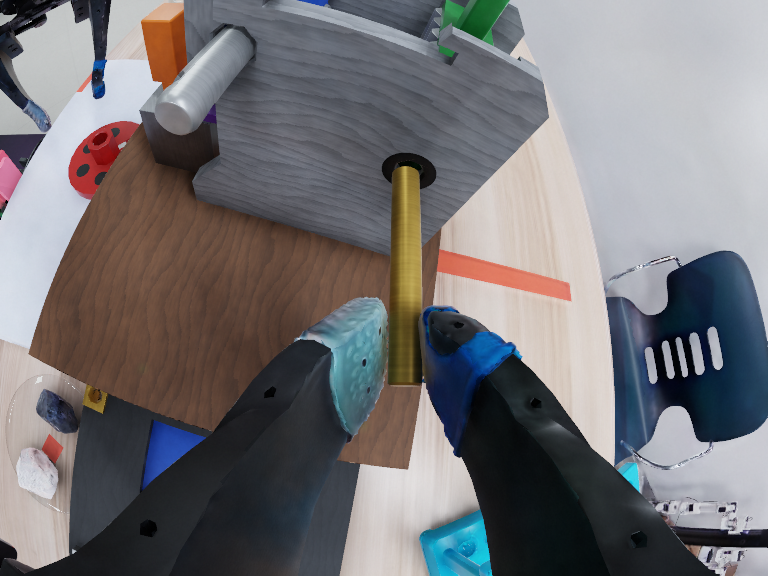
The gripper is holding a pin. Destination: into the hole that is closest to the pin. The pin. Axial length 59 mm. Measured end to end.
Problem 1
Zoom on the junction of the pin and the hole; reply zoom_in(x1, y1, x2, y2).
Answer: zoom_in(310, 70, 540, 300)
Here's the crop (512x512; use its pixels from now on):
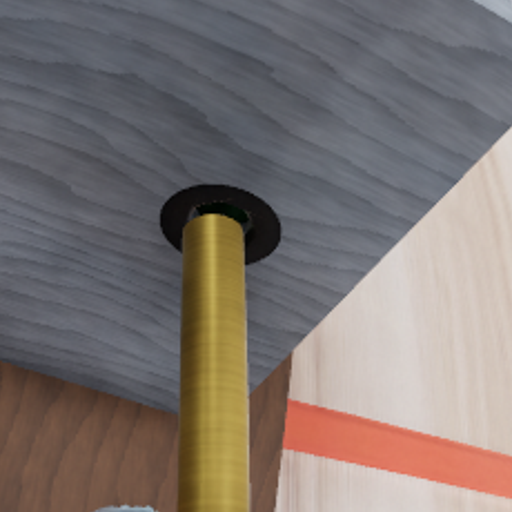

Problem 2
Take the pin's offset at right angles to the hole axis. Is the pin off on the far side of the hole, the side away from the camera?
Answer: No

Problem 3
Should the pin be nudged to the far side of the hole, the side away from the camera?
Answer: Yes

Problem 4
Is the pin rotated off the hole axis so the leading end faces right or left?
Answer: left

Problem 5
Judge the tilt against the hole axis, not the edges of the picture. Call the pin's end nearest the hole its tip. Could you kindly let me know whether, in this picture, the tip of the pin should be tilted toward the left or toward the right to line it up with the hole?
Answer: The tip should be tilted toward the right.

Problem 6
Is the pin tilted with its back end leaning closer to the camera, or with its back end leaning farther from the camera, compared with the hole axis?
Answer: farther

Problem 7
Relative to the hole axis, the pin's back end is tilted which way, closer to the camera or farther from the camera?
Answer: farther

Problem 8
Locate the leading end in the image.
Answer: [212, 230]

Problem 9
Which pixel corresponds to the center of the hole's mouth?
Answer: [220, 227]

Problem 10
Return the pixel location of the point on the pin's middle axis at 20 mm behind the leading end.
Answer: [213, 361]

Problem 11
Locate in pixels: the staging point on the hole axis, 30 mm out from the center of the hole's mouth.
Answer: [184, 401]

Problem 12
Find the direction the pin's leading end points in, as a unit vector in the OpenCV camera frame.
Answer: [0.03, -0.94, 0.34]

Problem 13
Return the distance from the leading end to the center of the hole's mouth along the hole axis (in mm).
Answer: 8

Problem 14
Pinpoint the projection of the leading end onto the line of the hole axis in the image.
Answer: [211, 270]

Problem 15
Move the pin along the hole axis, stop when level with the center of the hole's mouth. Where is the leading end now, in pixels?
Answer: [222, 187]
